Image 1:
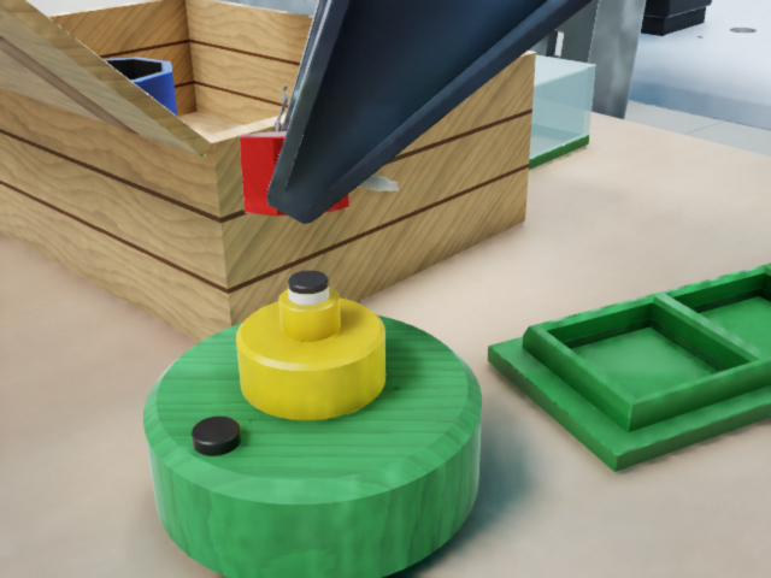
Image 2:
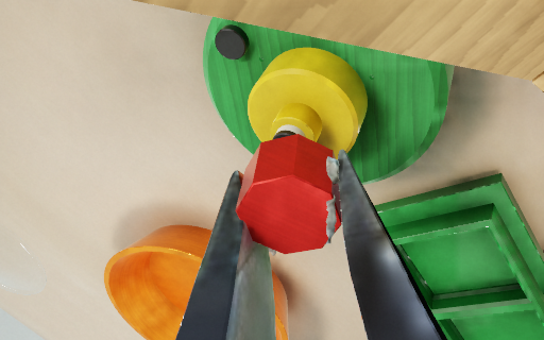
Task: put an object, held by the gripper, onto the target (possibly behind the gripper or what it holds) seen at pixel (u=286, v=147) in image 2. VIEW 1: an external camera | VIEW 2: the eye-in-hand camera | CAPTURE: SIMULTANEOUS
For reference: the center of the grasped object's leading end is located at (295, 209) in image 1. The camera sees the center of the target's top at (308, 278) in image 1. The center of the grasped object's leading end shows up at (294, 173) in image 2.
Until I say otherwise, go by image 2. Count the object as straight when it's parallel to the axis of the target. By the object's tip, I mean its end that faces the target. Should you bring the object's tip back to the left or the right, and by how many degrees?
The right, 11°
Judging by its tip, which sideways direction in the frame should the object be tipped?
Right
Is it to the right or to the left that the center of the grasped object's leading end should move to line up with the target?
Left
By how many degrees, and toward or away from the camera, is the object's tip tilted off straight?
8 degrees, away from the camera.
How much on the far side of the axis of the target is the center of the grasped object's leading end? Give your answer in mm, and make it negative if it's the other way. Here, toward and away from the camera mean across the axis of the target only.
-5.0
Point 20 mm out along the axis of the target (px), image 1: (302, 181)
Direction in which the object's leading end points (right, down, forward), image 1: [0.03, 0.97, 0.22]
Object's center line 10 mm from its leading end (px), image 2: (290, 202)
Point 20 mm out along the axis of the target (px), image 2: (257, 201)
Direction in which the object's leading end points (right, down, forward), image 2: [0.11, -0.61, 0.79]
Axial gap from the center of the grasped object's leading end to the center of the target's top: 12.1 mm
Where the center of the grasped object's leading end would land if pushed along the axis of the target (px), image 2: (309, 141)
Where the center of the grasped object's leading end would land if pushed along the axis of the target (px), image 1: (299, 265)
